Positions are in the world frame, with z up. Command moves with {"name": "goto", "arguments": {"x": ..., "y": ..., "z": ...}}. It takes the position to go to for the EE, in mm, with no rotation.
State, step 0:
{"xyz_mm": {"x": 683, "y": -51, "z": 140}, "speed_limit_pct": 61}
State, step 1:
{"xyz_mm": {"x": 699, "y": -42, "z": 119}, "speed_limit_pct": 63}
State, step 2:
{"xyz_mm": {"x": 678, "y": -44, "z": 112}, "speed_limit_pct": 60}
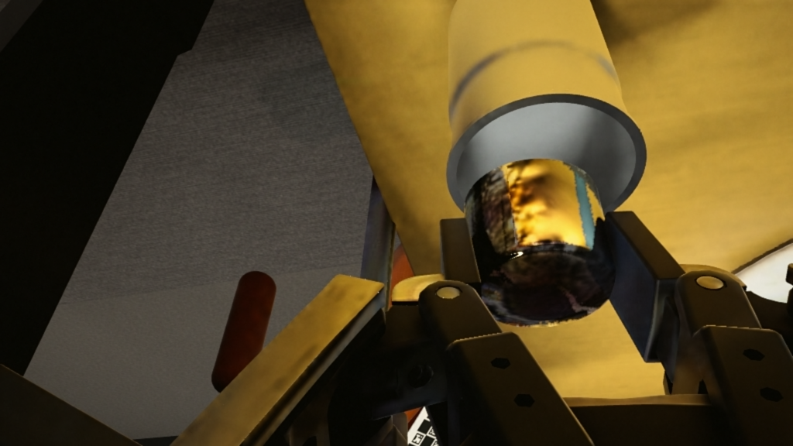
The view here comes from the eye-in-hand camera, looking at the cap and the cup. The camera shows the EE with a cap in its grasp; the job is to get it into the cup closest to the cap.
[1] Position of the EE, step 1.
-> {"x": 699, "y": -42, "z": 119}
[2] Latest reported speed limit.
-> 60%
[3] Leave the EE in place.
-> {"name": "goto", "arguments": {"x": 678, "y": -44, "z": 112}}
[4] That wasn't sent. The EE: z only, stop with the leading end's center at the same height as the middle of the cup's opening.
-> {"name": "goto", "arguments": {"x": 678, "y": -44, "z": 100}}
